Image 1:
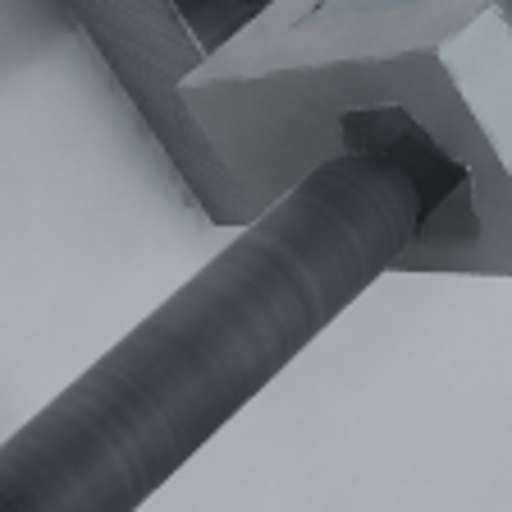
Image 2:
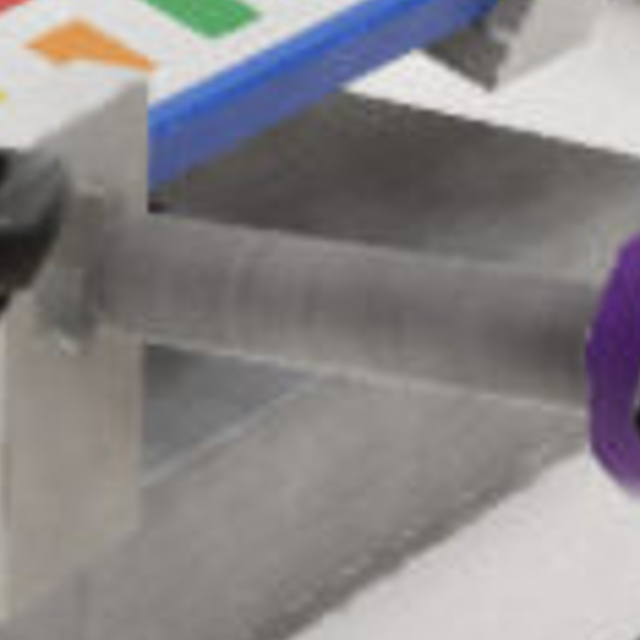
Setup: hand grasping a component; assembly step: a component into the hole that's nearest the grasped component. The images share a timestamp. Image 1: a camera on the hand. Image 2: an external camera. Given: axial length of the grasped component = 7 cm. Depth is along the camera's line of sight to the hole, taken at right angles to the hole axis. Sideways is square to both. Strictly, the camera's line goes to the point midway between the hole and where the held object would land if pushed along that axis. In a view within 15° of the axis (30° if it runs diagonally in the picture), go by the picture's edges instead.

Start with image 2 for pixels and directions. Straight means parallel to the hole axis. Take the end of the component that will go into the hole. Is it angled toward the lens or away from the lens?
Away from the lens
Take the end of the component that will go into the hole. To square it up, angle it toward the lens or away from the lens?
Toward the lens
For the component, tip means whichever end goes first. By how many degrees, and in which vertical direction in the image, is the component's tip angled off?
3° down
